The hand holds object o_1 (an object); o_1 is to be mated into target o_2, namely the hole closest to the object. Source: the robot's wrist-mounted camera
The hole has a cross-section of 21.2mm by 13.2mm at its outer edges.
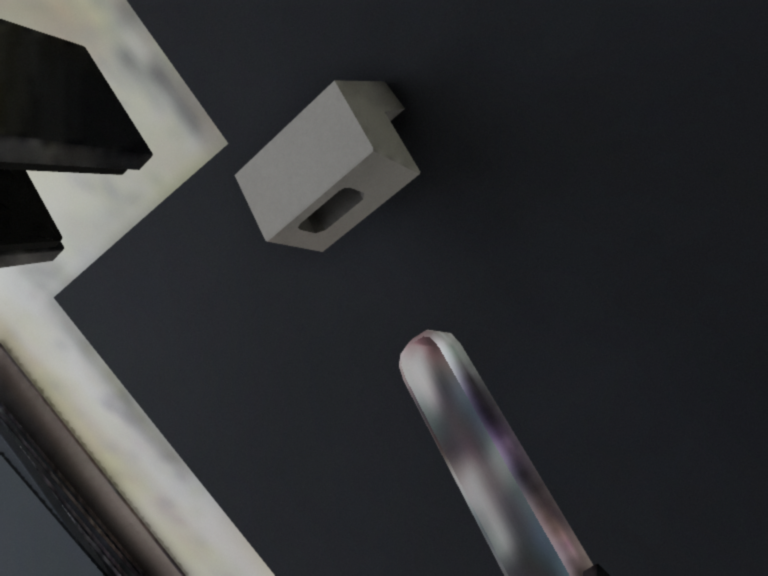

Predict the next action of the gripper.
Swing the object's rear end 13° away from the camera, pivoting on its leading end. Turn it 8° clockwise, as seen from its rear end. Shift the object 5.1 mm left and 2.4 mm toward the camera. Then guide it straight in.
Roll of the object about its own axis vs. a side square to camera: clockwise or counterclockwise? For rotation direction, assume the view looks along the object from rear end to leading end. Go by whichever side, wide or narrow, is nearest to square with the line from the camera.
Counterclockwise
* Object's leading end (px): (419, 339)
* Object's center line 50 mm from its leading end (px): (510, 504)
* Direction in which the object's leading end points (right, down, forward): [-0.41, -0.75, 0.52]
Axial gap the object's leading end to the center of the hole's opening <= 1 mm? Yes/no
No
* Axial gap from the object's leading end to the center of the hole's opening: 47.5 mm
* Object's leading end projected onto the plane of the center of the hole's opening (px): (348, 206)
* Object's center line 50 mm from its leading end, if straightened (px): (509, 507)
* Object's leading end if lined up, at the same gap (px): (402, 346)
